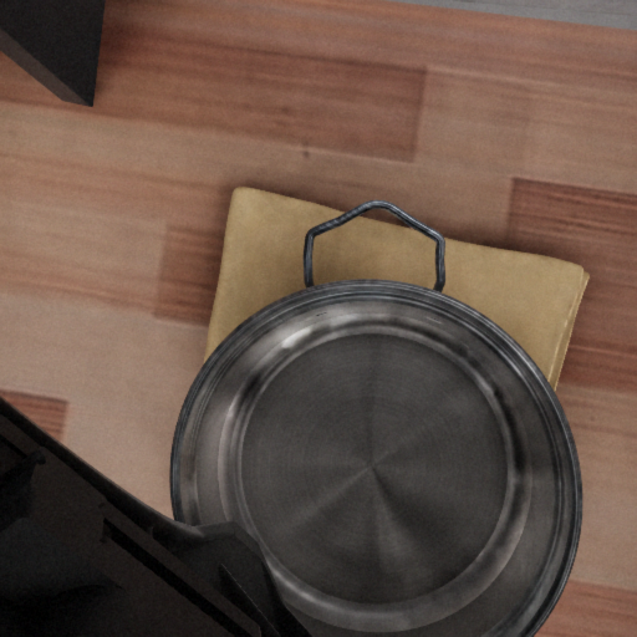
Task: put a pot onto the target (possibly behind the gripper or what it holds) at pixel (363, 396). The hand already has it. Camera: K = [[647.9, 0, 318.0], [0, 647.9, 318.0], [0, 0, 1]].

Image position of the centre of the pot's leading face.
[371, 464]
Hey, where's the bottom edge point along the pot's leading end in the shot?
[370, 613]
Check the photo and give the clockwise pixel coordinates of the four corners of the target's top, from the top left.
[239, 181], [585, 267], [493, 616], [152, 521]
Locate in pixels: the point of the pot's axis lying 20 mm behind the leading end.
[369, 473]
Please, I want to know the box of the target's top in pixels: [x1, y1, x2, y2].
[152, 181, 585, 616]
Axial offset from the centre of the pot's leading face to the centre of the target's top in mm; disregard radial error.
Unclear when looking along the axis: probably 0 to 14 mm. A side view would help.
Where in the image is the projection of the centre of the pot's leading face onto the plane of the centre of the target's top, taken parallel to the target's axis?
[370, 458]
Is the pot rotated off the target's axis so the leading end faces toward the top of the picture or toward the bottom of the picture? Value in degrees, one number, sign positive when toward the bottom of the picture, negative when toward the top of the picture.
+6
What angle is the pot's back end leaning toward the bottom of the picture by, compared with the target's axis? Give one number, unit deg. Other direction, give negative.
-6
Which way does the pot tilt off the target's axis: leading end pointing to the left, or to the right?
Right
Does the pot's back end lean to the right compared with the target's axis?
No
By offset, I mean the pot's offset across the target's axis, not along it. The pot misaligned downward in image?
Yes
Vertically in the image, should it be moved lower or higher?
Higher
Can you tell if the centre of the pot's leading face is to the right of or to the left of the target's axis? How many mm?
2.0 mm right
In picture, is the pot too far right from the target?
Yes
